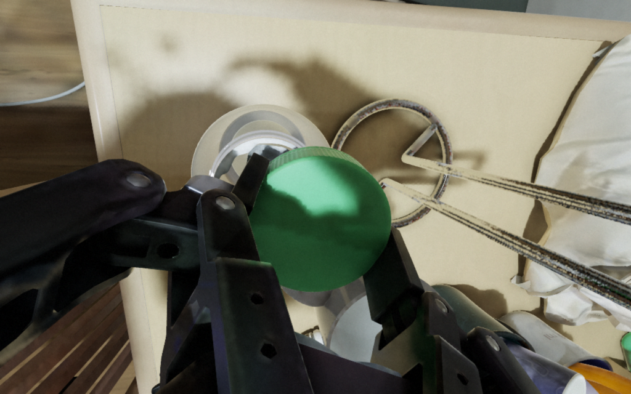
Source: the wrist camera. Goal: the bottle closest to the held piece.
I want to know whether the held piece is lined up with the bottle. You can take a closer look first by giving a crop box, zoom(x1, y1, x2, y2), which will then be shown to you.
zoom(140, 0, 470, 330)
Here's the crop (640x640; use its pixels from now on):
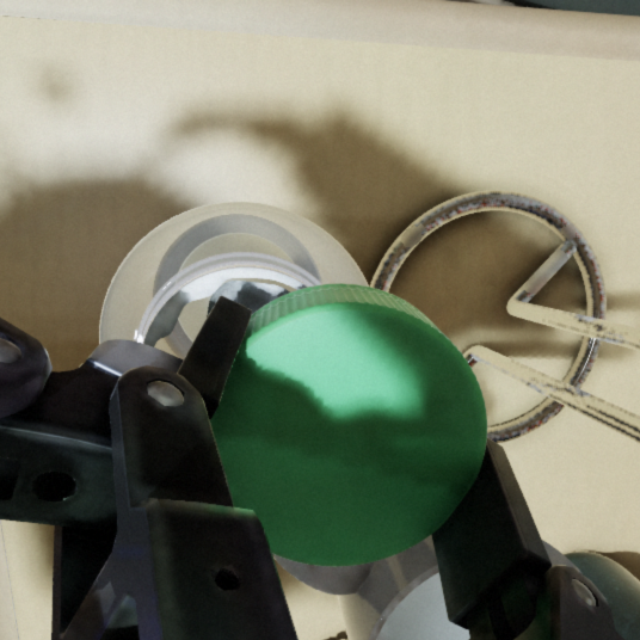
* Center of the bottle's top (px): (249, 373)
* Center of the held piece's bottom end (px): (337, 410)
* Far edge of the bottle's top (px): (285, 464)
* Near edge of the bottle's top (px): (208, 271)
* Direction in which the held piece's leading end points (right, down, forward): [-0.10, -0.35, 0.93]

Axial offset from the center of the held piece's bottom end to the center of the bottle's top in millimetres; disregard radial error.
Hard to tell from nearly end-on: roughly 3 to 18 mm. A side view would settle it.
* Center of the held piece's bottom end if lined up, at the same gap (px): (249, 380)
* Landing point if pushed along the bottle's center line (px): (332, 402)

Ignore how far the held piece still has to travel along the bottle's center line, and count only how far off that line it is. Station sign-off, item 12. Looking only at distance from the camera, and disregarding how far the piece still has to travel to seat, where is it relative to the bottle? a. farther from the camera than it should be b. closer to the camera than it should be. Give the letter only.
a

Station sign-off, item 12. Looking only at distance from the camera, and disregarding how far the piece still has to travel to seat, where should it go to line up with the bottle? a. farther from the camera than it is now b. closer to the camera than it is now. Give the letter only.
b

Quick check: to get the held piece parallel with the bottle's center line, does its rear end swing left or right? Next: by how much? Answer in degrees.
Right, 6°

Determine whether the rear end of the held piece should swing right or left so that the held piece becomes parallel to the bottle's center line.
Right

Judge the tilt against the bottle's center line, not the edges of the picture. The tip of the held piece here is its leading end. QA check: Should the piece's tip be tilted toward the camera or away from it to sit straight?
The tip should be tilted 4° away from the camera.

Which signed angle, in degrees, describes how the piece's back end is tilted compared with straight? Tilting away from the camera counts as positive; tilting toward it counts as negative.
+4°
